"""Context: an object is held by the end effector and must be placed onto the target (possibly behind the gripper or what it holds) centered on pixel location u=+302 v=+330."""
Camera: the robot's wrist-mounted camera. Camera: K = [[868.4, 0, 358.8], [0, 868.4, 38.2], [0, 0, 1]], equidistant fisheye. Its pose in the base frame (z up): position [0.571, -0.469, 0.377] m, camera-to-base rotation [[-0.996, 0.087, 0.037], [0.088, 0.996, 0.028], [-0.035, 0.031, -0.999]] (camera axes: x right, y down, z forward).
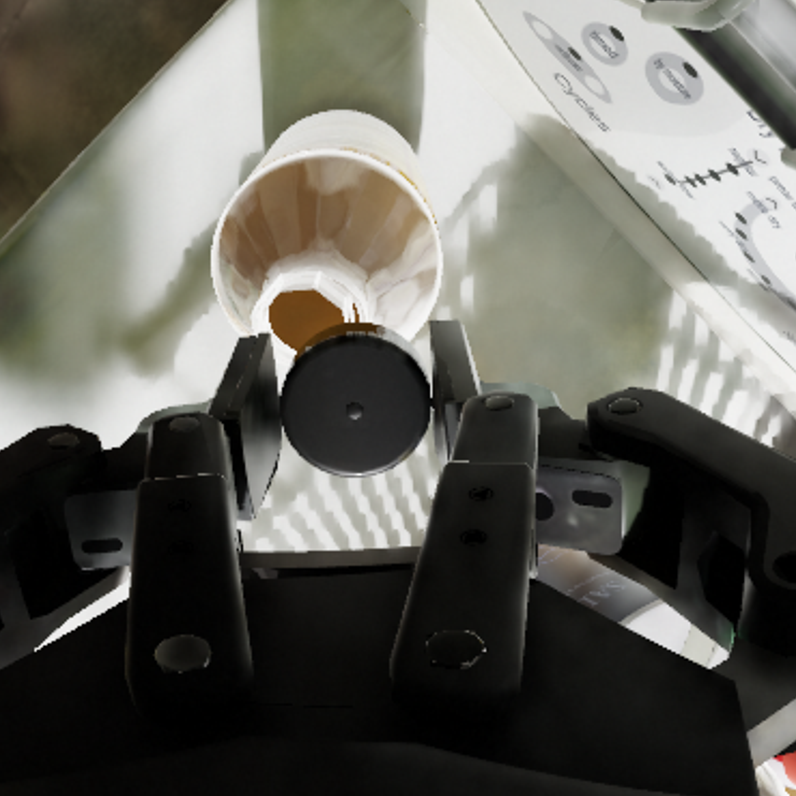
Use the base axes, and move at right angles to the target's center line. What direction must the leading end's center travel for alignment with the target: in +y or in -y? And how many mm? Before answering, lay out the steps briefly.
Move right ≈ -14.1 mm, along [-0.97, 0.26, 0.00]
Move away from the camera ≈ -0.5 mm, along [0.26, 0.97, 0.00]
y: -14.1 × 0.26 + -0.5 × 0.97 = -4.2 mm
Final answer: -y, 4.2 mm

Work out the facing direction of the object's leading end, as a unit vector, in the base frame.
[0.00, 0.17, -0.99]

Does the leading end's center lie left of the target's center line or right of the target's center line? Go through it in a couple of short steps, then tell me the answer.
Leading end at (357, 392), target at (302, 330)
Gap along the axis ≈ 27.3 mm
Pushed straight on, it lands at (361, 343)
Its miss has a component of 60.8 px right
Scale that way ≈ 4.3 px/mm
Offset = 60.8 / 4.3 = 14.1 mm
Final answer: Right

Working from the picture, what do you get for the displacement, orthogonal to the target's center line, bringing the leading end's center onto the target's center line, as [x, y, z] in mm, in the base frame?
[13.5, -4.1, 0.0]

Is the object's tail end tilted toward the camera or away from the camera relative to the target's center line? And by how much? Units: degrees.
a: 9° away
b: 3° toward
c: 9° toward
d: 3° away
c

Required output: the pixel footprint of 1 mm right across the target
4.3

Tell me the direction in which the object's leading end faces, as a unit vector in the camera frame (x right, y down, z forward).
[0.05, 0.14, 0.99]

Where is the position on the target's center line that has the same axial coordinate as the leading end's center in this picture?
(289, 377)
